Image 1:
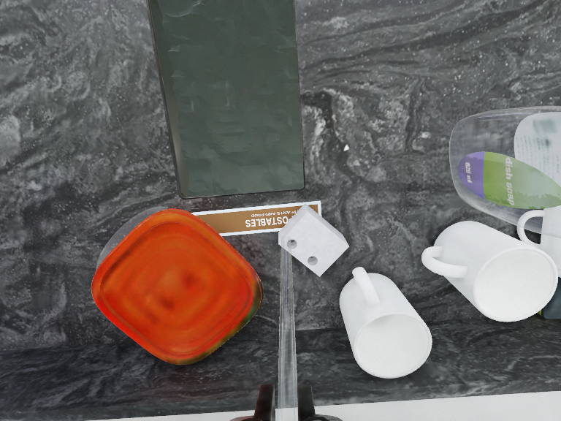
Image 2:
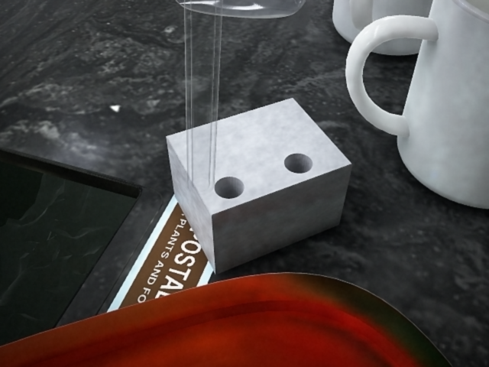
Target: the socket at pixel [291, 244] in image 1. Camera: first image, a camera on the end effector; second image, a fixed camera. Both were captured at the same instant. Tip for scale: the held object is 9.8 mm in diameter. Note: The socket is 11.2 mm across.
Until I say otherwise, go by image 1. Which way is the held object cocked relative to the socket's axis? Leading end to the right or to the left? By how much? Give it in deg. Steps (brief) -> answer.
Leading end at (286, 238)
50 mm back along its center line: (286, 261)
If it were straight, that would be at (286, 257)
The difference has a component of 0.8 px to the left
At about 1.11 px/mm, that's 0.8 / 1.11 = 0.7 mm
Its tail end leans asin(0.7 / 50) = 1° that way, so its leading end points to the right
Answer: Right, 1°

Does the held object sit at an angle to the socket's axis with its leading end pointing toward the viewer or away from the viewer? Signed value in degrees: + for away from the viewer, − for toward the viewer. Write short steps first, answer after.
Leading end at (286, 238)
50 mm back along its center line: (286, 261)
If it were straight, that would be at (286, 257)
The difference has a component of 4.1 px away from the viewer
At about 1.02 px/mm, that's 4.1 / 1.02 = 4.0 mm
Its tail end leans asin(4.0 / 50) = 5° that way, so its leading end points toward the viewer
Answer: -5

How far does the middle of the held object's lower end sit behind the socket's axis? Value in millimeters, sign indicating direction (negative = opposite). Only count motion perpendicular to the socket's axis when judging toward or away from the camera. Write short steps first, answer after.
Image 1: leading end at (286, 238), socket at (291, 244)
Image 2: leading end at (200, 184), socket at (229, 187)
Let g be the gap along the axis, d the offset away from image 1's camera, and s the offset to the right in image 1
s ≈ -5.9 mm
In image 1 it looks -6.7 mm out along the axis: 0.37 g + 0.93 d + 0.02 s = -6.7
In image 2 it looks 1.3 mm out along the axis: 0.68 g - 0.28 d + 0.68 s = 1.3
Solving: g = 4.2 mm, d = -8.8 mm
Answer: -8.8
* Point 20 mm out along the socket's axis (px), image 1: (292, 251)
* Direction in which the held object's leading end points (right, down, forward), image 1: [0.01, -0.34, 0.94]
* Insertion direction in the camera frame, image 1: [0.00, -0.26, 0.96]
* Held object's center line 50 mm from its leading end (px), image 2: (202, 72)
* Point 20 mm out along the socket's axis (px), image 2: (228, 148)
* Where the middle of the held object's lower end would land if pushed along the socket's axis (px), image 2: (201, 192)
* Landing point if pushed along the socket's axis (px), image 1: (286, 236)

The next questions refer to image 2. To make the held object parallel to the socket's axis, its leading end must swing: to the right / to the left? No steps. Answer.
Right

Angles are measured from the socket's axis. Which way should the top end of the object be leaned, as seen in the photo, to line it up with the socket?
Left

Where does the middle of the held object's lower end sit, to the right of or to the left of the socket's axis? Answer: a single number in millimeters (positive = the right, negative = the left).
-10.4

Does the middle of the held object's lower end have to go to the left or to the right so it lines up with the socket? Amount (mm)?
Right, 10.4 mm
